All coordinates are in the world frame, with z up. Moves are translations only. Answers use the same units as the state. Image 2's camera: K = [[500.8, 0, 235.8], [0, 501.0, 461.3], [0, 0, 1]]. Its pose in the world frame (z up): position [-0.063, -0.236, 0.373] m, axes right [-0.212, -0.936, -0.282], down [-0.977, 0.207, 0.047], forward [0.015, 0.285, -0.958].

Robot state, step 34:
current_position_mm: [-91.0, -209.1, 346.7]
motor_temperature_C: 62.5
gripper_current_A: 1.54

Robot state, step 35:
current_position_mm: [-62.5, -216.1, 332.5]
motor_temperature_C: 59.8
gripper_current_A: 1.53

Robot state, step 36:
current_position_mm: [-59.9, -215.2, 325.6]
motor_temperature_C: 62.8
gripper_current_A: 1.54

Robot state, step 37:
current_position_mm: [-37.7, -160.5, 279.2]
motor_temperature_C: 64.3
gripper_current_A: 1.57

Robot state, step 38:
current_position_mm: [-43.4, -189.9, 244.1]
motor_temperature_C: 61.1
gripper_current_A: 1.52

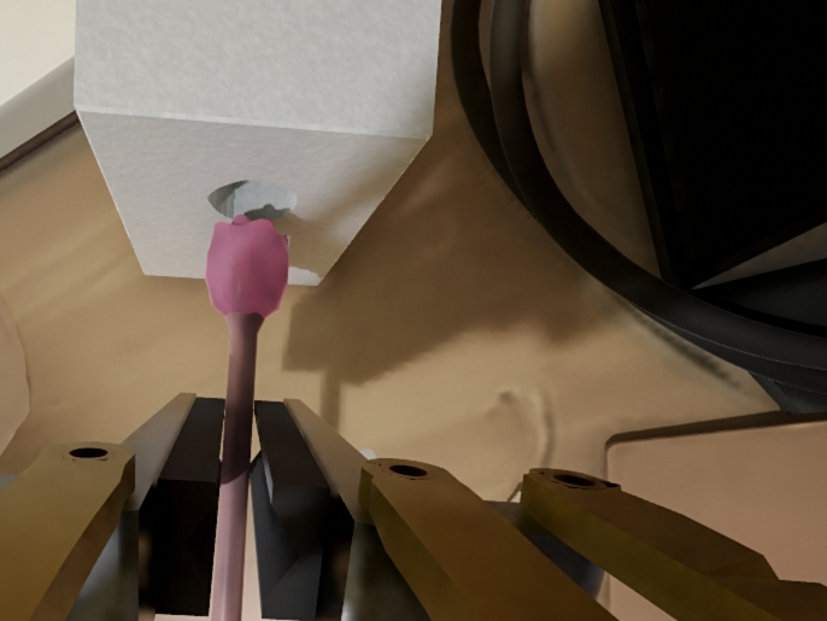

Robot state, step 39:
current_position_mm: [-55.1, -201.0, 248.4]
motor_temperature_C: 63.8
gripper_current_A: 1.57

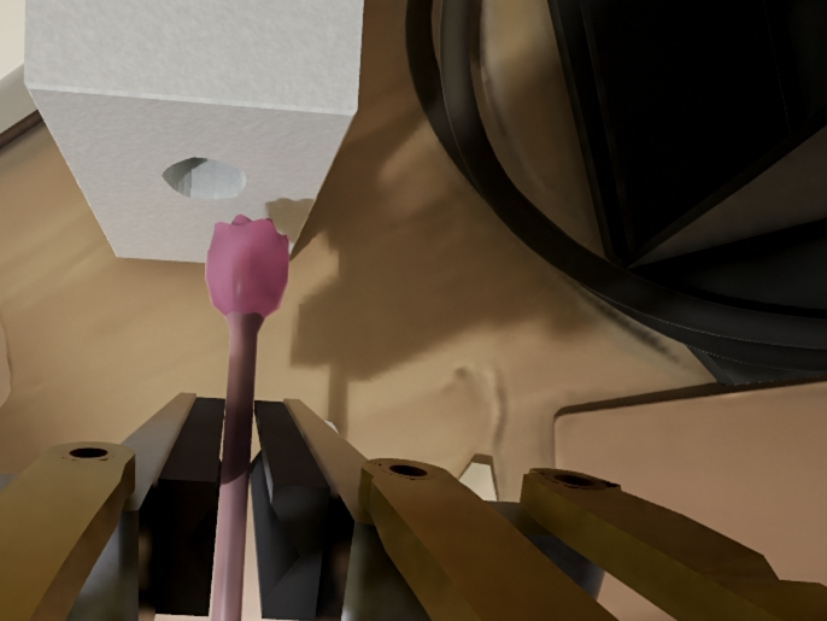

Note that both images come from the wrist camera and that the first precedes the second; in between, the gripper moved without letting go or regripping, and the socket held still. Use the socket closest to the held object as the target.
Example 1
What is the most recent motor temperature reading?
63.8 C
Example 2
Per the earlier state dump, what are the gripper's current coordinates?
[-55.1, -201.0, 248.4]
